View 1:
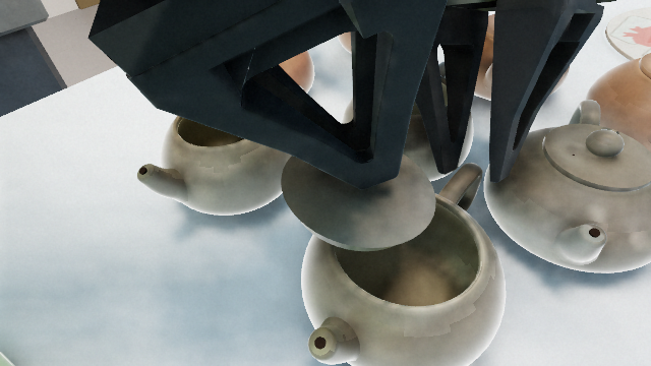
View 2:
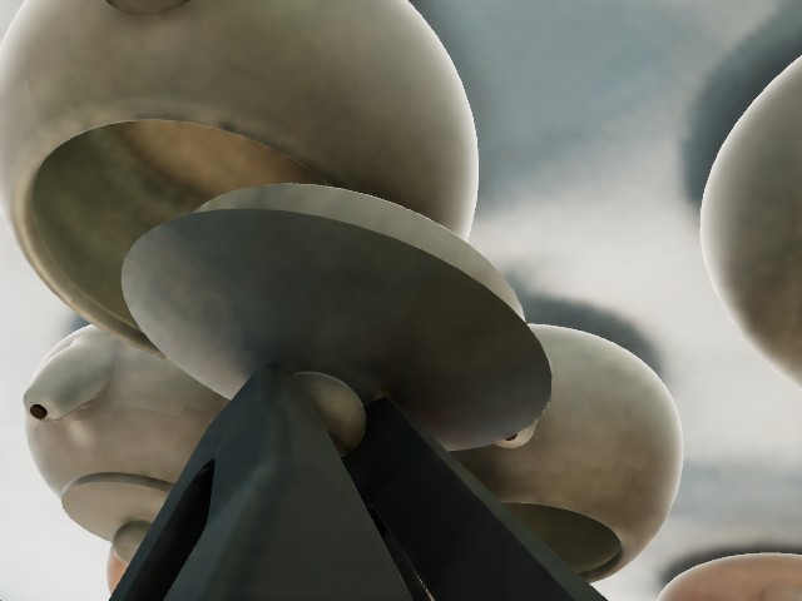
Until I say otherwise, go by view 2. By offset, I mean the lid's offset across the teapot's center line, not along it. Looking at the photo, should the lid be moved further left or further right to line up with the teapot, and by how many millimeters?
Further left, 21 mm
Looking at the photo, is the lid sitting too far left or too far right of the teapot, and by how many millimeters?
Too far right, 21 mm
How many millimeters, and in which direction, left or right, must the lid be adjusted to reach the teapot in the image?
21 mm, left
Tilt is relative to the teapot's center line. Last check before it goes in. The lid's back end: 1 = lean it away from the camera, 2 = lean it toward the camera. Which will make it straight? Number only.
2
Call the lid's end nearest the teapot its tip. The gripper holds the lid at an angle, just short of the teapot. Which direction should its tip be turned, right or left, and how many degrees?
Left, 3 degrees
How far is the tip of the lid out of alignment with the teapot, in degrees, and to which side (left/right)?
3 degrees, right
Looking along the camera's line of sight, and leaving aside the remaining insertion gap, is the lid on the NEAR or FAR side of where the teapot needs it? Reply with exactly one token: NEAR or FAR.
NEAR
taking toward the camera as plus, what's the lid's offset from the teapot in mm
+9 mm
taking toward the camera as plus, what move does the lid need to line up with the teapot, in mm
-9 mm
